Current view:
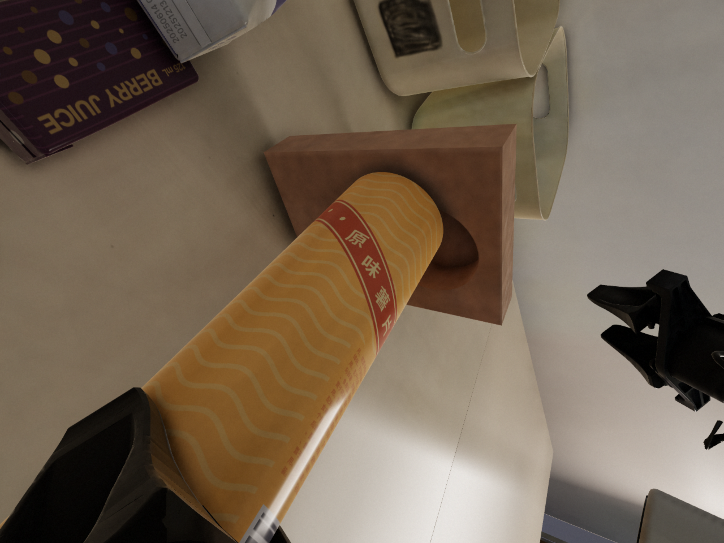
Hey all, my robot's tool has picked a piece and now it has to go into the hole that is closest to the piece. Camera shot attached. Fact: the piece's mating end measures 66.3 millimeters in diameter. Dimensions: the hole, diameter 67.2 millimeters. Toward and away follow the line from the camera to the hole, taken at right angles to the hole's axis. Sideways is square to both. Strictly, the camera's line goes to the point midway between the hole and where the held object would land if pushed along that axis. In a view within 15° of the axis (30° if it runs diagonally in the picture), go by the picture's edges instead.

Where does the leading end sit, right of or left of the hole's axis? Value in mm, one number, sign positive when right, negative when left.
-28.9
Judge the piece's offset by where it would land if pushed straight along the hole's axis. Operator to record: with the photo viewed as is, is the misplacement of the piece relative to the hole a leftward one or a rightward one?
Leftward
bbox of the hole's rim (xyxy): [380, 205, 478, 290]
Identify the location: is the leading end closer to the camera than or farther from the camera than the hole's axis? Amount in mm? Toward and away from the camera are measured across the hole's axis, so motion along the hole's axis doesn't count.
9.8 mm closer
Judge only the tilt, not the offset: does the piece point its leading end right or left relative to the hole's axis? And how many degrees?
1° left
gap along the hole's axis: 8.0 mm
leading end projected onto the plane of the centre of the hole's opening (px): x=397, y=215
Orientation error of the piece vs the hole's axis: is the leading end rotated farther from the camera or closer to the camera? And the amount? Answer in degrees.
1° farther
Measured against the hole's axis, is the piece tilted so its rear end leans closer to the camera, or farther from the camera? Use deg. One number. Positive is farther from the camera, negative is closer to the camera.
-1
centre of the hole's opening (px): x=426, y=250
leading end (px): x=391, y=221
